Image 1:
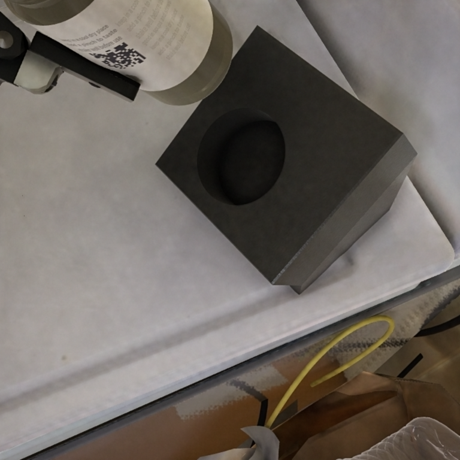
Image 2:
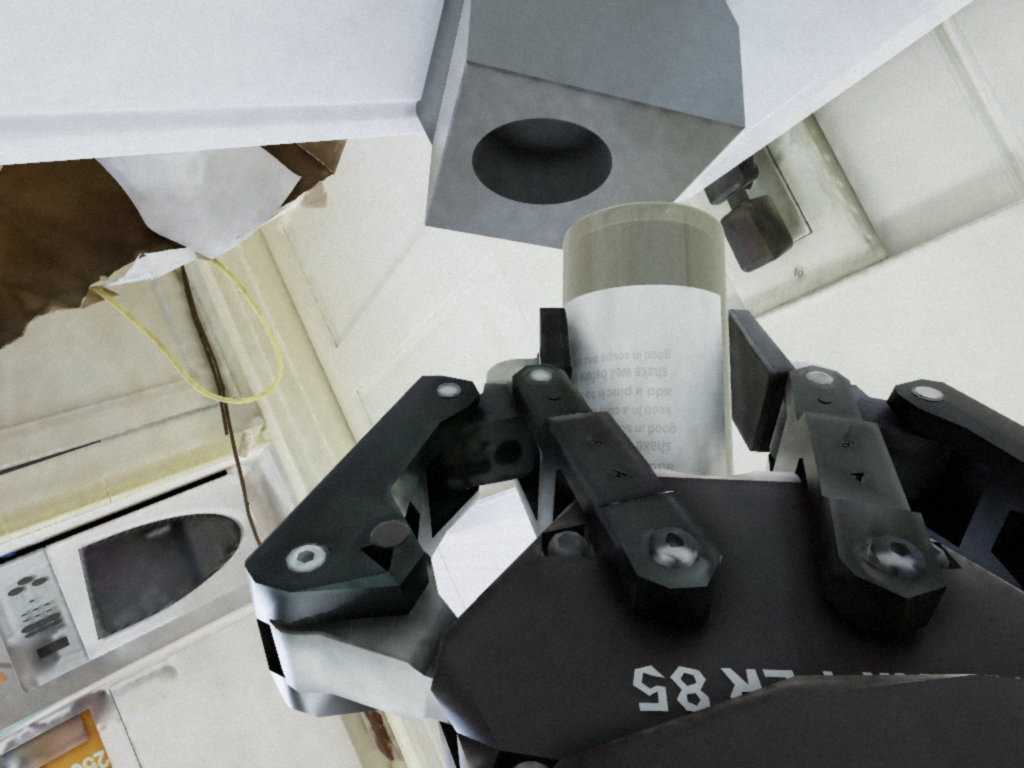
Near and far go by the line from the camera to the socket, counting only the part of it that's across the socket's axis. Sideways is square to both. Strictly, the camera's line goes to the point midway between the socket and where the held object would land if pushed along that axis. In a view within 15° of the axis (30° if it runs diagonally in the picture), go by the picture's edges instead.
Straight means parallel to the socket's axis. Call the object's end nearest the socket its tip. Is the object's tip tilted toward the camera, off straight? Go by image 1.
No.
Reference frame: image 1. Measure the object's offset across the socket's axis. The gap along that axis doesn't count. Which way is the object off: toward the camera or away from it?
Away from the camera, 25 mm.
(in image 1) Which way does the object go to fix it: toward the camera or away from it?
Toward the camera, 25 mm.
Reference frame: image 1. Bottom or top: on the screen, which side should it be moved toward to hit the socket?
bottom
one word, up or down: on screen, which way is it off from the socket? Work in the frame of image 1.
up
